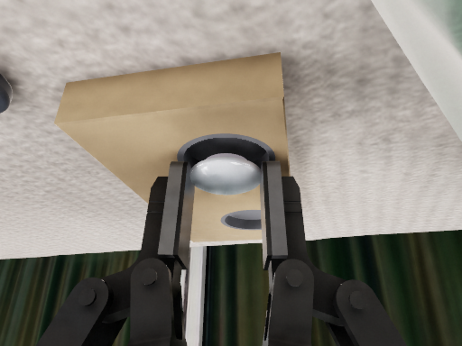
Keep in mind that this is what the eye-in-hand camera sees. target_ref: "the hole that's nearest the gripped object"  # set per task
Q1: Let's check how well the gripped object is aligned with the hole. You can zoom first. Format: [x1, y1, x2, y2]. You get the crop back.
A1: [160, 60, 320, 220]
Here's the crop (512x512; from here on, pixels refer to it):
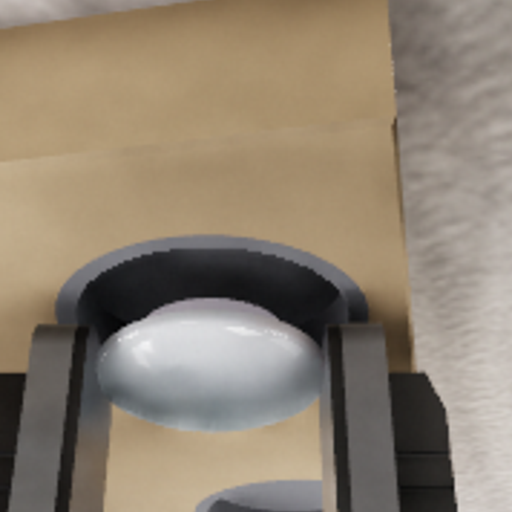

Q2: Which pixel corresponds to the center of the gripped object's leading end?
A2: (212, 337)

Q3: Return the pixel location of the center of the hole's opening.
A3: (212, 321)

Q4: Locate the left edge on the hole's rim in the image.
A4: (76, 319)

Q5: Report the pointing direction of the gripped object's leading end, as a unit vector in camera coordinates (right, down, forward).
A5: [0.01, -0.88, 0.48]

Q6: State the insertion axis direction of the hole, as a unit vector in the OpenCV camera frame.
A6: [0.01, -0.89, 0.45]

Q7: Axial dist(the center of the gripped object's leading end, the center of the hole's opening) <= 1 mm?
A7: yes

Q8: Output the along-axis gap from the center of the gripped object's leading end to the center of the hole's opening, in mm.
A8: 0

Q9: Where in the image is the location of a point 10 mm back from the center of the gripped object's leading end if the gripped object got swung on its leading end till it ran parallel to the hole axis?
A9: (210, 409)

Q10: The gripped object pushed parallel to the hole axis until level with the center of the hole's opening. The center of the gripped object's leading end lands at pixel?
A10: (212, 334)

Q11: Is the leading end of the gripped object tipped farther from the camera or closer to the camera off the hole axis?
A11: farther

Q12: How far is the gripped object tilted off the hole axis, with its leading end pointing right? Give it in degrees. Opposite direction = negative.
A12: 0

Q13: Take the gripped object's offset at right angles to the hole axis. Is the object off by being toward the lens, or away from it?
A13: Away from the lens, 3 mm.

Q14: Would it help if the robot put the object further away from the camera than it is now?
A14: No
